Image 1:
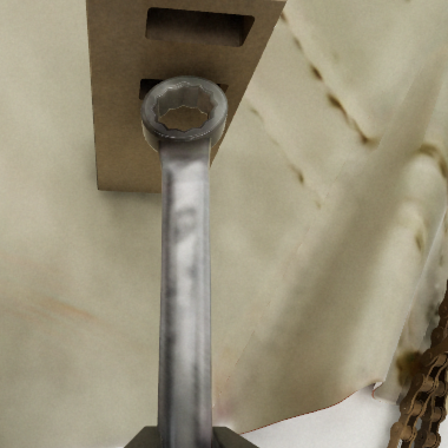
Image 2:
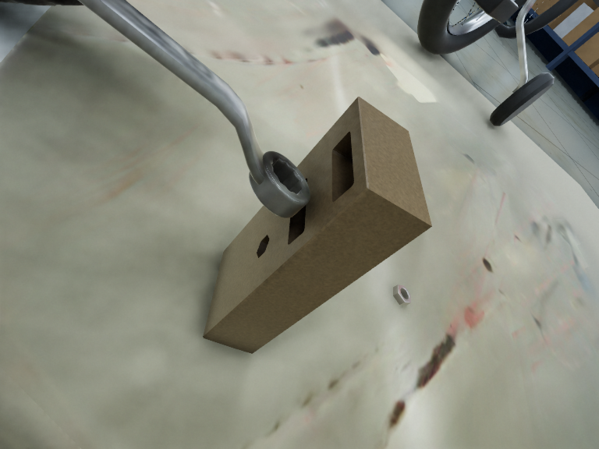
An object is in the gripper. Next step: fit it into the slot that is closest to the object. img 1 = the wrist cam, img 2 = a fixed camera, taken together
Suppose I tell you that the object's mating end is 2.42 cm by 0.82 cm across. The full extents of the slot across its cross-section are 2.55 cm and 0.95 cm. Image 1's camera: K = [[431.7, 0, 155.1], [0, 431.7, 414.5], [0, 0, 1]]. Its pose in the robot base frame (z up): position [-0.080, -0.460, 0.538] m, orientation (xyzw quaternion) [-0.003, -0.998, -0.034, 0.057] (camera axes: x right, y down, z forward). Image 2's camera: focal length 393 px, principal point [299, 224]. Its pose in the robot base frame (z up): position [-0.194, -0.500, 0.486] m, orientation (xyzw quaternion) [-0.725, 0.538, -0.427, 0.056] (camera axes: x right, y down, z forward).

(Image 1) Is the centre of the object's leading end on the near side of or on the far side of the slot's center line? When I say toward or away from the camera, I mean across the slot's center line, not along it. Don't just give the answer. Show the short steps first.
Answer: Image 1: leading end at [183, 85], slot at [182, 92]
Image 2: leading end at [303, 200], slot at [298, 210]
Let g be the gap along the axis, d the offset away from image 1's camera, and s the offset to the right in image 1
s ≈ 0.2 mm
In image 1 it looks -1.5 mm out along the axis: 0.84 g + 0.54 d = -1.5
In image 2 it looks -3.6 mm across the axis (down is positive): 0.86 d + 0.51 s = -3.6
Solving: g = 1.0 mm, d = -4.3 mm
Answer: Near side
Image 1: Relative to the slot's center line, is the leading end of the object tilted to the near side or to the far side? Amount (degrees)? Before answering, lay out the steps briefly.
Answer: If it were straight, the object would be seen about 57° from end-on
It's seen about 48° from end-on
Its back end leans 57 - 48 = 9° to the near side, so its leading end points to the far side
Answer: 9 degrees to the far side
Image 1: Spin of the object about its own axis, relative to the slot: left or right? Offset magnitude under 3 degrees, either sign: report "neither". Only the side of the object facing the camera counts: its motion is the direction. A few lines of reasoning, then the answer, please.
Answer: Across its leading end, its midline runs from [161, 87] to [205, 84]
Matched to the slot, that would run from [161, 83] to [205, 87]
So it's rolled about 11° left
Answer: Left
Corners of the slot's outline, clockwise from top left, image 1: [140, 77], [228, 84], [220, 105], [138, 100]
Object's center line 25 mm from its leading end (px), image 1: [183, 169]
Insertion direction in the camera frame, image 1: [0.00, -1.00, -0.07]
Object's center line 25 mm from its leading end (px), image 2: [240, 155]
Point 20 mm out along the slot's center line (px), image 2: [244, 182]
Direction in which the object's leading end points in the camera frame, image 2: [0.74, 0.50, 0.45]
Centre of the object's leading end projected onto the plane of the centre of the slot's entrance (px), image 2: [305, 201]
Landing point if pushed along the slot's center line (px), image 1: [183, 82]
